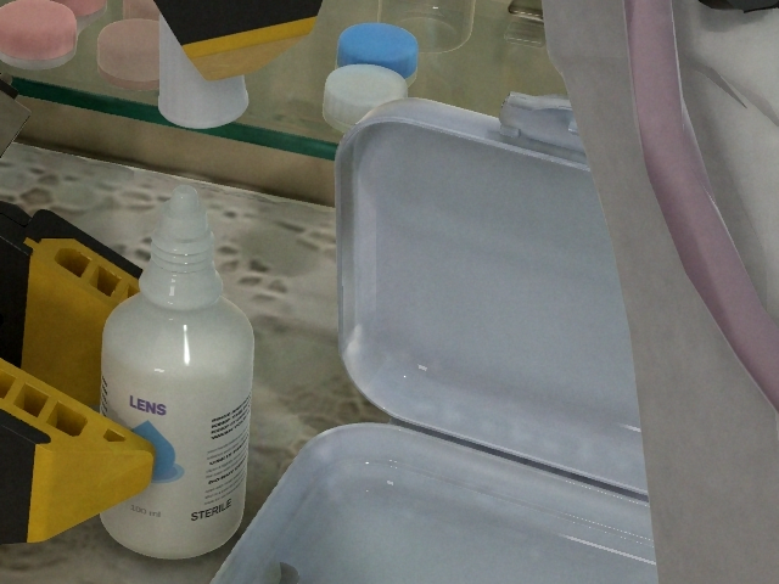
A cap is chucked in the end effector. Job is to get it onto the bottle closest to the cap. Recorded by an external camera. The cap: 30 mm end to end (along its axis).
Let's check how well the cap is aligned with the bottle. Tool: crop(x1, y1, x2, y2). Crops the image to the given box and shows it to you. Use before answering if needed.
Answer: crop(100, 0, 320, 220)
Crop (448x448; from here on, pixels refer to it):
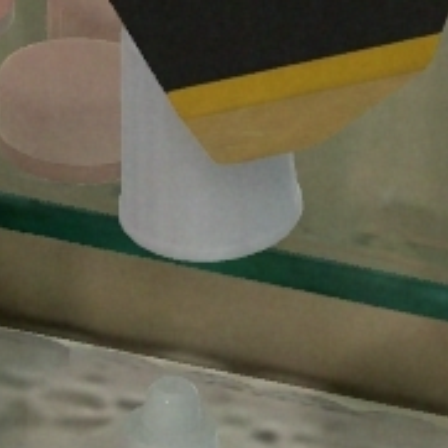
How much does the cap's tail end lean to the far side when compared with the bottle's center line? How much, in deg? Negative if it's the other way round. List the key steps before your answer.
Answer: If it were straight, the cap would be seen about 60° from end-on
It's seen about 57° from end-on
Its tail end leans 60 - 57 = 3° to the near side, so its bottom points to the far side
So: -3
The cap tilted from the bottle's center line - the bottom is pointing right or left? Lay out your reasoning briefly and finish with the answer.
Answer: Bottom at (210, 212)
10 mm back along its center line: (206, 149)
If it were straight, that would be at (213, 147)
The difference has a component of 7.1 px left
At about 7.49 px/mm, that's 7.1 / 7.49 = 0.9 mm
Its tail end leans asin(0.9 / 10) = 5° that way, so its bottom points right
So: Right
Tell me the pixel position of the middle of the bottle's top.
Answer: (173, 384)
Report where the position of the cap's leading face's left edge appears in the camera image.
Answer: (119, 215)
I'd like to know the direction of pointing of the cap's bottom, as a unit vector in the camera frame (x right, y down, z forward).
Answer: [0.02, 0.79, 0.61]
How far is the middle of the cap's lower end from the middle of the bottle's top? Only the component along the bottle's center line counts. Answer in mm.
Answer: 27.6 mm
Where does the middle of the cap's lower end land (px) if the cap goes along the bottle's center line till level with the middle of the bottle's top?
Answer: (203, 385)
